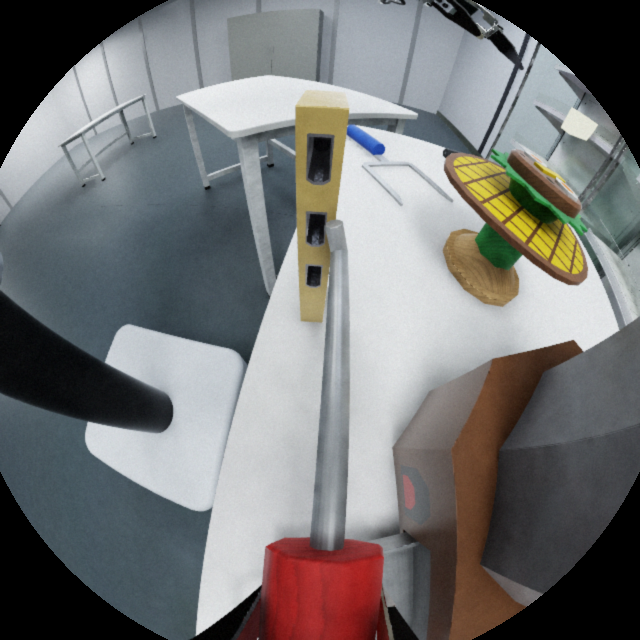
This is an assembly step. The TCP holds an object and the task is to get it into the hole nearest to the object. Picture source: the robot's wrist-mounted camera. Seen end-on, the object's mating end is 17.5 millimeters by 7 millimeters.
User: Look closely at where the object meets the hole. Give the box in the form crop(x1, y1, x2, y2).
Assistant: crop(230, 190, 440, 400)
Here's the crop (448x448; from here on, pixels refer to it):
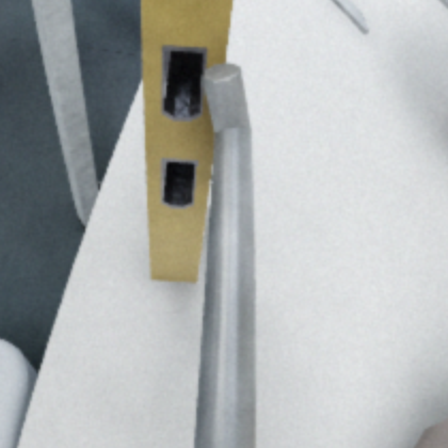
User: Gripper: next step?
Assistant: Tilt the object's rear end 12° further from the camera, pivoting on its leading end. Roll it 15° clockwise, as seen from its rear end. Shift the object 0.9 cm to the left and 0.1 cm further from the camera. Then guide it straight in.
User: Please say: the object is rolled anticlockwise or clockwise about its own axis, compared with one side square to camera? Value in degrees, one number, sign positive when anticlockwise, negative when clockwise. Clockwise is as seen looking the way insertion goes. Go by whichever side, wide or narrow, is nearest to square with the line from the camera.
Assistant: +10
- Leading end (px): (229, 101)
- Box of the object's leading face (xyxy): [207, 61, 250, 137]
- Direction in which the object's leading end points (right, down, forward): [0.07, -0.77, 0.64]
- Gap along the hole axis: 0.5 cm
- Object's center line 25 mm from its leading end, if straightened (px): (229, 203)
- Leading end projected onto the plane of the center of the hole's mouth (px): (229, 85)
